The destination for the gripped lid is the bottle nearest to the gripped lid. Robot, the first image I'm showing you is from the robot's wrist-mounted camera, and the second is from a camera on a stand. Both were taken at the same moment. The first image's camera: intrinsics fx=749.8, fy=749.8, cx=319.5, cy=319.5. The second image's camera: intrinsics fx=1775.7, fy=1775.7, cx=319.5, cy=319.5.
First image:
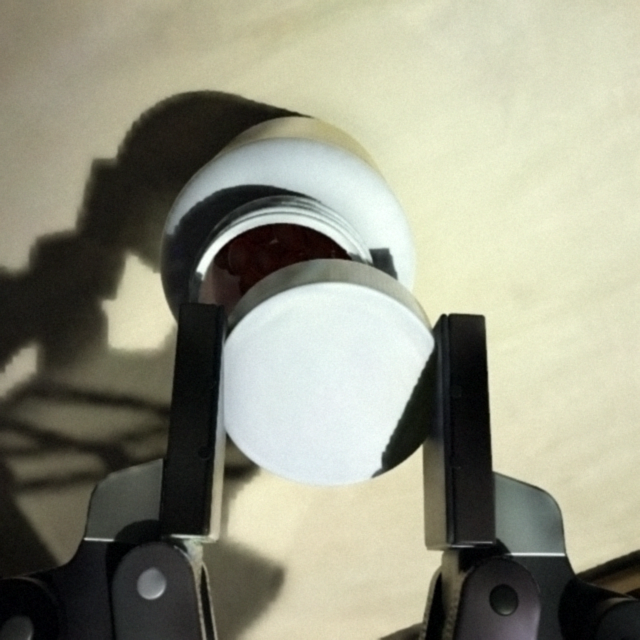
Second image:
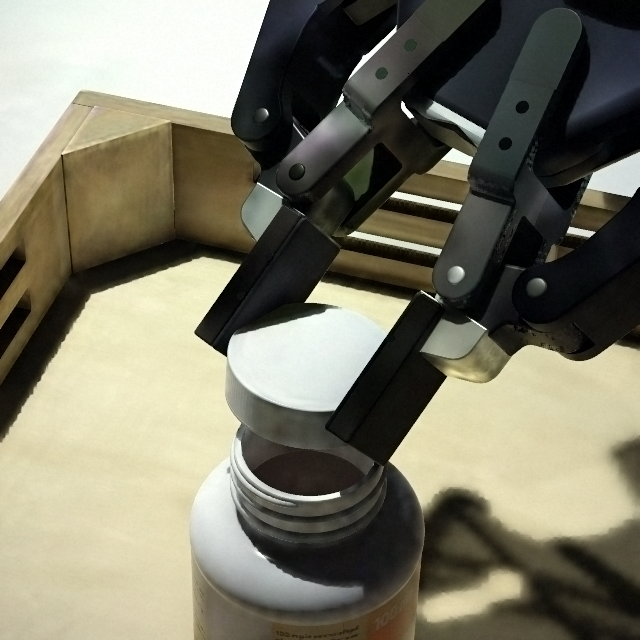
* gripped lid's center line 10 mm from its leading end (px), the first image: (329, 387)
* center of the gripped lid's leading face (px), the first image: (328, 361)
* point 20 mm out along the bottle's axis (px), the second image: (311, 382)

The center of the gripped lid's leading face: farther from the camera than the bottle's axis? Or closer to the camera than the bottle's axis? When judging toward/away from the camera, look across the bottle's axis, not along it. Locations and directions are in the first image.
farther

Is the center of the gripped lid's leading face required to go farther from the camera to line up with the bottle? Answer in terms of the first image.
no
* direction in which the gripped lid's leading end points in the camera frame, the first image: [-0.02, -0.40, 0.92]
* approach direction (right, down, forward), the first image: [-0.01, -0.32, 0.95]
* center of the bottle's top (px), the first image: (282, 304)

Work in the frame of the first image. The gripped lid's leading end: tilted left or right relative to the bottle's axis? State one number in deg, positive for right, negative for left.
-1
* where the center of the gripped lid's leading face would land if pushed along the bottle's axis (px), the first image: (327, 351)
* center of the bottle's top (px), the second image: (309, 445)

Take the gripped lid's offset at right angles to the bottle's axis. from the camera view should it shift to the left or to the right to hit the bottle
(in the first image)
to the left
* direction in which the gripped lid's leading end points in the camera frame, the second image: [-0.07, 0.79, 0.61]
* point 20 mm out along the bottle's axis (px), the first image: (277, 342)
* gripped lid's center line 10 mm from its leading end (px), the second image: (313, 359)
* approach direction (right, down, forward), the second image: [-0.02, 0.75, 0.66]
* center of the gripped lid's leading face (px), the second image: (310, 392)

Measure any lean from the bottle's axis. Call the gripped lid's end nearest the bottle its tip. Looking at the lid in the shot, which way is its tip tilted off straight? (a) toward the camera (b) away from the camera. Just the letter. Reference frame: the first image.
a

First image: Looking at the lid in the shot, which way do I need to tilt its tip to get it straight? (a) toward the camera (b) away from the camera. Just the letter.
b
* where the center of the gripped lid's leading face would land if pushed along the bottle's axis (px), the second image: (310, 407)

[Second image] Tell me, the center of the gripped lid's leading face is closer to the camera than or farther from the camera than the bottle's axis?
farther

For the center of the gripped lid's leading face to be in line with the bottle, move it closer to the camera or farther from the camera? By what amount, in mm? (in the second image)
closer, 13 mm
